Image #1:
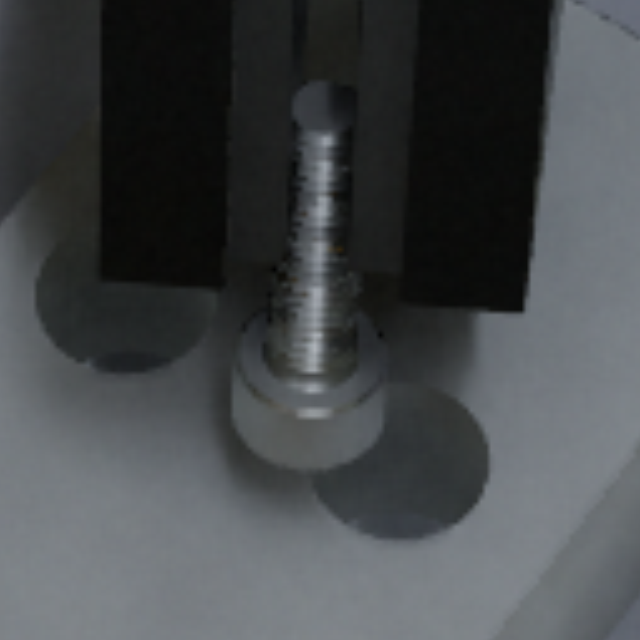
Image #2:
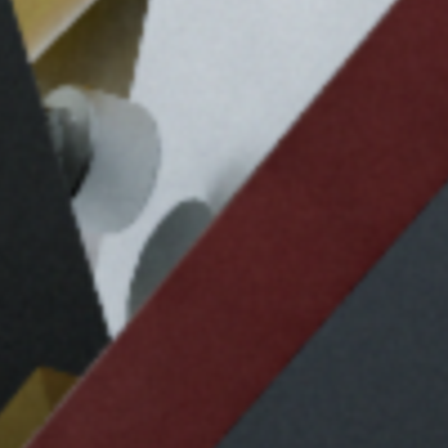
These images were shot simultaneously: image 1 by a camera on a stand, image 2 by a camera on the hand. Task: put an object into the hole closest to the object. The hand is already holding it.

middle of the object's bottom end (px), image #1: [308, 415]
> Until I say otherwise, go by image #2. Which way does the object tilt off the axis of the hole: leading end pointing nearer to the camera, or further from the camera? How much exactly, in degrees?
further, 7°
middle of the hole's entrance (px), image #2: [170, 274]
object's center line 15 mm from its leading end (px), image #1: [317, 242]
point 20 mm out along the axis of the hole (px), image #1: [406, 280]
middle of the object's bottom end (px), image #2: [125, 170]
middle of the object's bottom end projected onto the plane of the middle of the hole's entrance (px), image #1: [307, 474]
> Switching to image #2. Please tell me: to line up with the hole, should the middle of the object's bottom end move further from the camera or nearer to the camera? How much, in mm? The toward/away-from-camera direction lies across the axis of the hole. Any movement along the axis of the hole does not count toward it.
further, 2.0 mm
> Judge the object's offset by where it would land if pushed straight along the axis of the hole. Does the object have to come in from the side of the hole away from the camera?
No
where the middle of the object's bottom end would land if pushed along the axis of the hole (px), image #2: [212, 208]
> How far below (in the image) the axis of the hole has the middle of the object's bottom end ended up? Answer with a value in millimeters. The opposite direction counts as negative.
-4.9
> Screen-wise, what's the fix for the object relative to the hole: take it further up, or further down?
Take it further down on the screen.
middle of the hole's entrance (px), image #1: [399, 460]
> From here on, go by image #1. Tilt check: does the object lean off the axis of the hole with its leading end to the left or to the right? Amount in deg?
left, 1°
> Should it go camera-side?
No.
